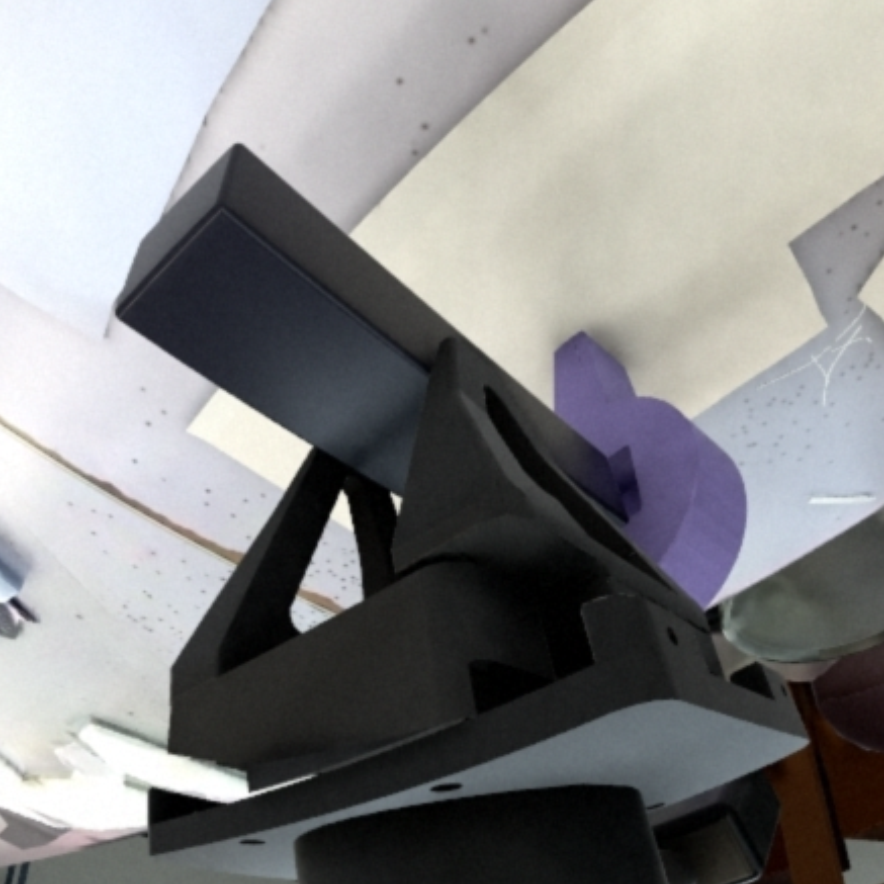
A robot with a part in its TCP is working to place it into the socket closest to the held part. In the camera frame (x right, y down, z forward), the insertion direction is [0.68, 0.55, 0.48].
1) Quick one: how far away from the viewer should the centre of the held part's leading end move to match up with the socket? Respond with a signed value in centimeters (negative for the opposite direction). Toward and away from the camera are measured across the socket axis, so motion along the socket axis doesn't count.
+0.39
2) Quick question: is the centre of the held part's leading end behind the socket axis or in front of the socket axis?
In front
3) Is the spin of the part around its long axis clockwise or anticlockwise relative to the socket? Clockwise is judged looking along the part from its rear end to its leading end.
Anticlockwise
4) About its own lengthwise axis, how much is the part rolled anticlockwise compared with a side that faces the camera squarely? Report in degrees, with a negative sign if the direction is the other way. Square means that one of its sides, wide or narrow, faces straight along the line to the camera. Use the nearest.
-32
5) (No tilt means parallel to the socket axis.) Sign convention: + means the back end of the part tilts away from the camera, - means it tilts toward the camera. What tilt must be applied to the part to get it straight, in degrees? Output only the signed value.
+13
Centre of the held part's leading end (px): [573, 515]
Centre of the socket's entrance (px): [591, 503]
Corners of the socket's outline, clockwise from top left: [547, 498], [628, 443], [643, 509], [553, 563]
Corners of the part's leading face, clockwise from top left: [520, 507], [607, 455], [632, 524], [537, 576]
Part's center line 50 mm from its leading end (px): [472, 446]
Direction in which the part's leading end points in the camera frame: [0.56, 0.51, 0.65]
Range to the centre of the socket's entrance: 23.4 cm
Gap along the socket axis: 0.65 cm
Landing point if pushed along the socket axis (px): [586, 524]
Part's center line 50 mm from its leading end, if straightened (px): [452, 434]
